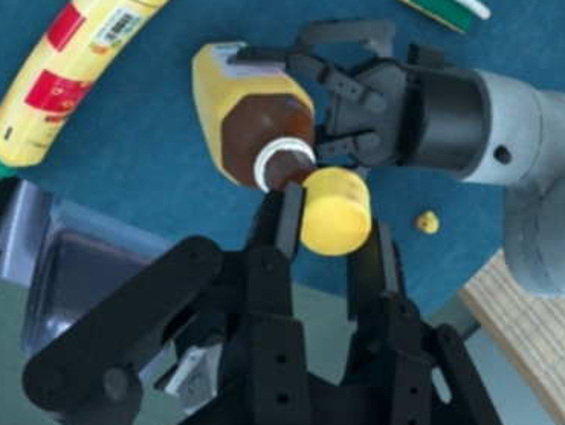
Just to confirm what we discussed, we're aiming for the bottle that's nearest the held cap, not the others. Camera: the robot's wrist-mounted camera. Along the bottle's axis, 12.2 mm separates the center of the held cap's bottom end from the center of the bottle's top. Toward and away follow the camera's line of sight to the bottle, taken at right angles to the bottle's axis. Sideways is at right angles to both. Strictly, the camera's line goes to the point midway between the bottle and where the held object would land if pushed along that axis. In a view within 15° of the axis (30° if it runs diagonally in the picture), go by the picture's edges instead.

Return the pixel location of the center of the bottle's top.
(300, 190)

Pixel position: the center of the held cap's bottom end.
(332, 197)

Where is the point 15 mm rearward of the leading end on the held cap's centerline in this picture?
(331, 221)

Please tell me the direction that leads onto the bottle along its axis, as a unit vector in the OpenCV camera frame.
[-0.38, -0.60, 0.71]

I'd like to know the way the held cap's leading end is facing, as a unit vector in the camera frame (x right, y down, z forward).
[0.07, -0.63, 0.78]

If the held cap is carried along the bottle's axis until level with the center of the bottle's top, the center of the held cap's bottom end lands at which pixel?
(320, 182)

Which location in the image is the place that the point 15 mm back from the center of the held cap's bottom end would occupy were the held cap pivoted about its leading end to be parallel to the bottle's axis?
(349, 220)

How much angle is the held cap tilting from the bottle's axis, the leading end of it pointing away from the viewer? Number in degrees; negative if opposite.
14

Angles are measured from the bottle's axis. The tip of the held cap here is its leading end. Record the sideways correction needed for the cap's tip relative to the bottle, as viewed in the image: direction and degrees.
Left, 22°
